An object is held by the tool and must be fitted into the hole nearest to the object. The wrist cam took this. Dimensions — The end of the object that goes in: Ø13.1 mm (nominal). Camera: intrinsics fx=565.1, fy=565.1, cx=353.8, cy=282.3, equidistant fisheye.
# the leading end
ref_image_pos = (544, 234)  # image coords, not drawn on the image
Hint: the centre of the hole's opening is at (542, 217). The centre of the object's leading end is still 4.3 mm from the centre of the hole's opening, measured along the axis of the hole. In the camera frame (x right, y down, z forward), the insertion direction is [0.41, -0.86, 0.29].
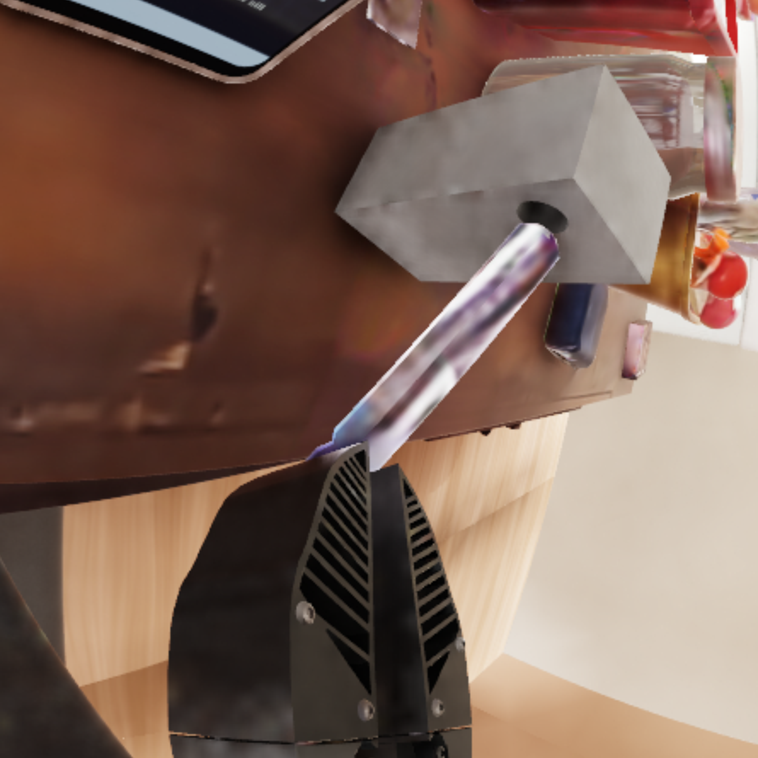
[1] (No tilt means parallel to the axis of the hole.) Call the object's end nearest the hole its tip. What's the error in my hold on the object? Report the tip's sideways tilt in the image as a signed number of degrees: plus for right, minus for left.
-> 19°

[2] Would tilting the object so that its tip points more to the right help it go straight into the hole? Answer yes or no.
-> no

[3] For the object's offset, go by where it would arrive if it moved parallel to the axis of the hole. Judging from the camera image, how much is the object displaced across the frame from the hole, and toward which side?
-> 1.8 mm toward the right

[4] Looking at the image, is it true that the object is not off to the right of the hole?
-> No

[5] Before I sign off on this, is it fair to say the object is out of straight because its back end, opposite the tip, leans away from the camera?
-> Yes
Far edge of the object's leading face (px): (541, 243)
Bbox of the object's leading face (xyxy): [526, 218, 561, 250]
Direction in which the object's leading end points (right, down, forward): [0.67, -0.73, 0.10]
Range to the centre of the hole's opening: 14.3 cm
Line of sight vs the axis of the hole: 59 degrees
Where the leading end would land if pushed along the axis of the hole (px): (548, 220)
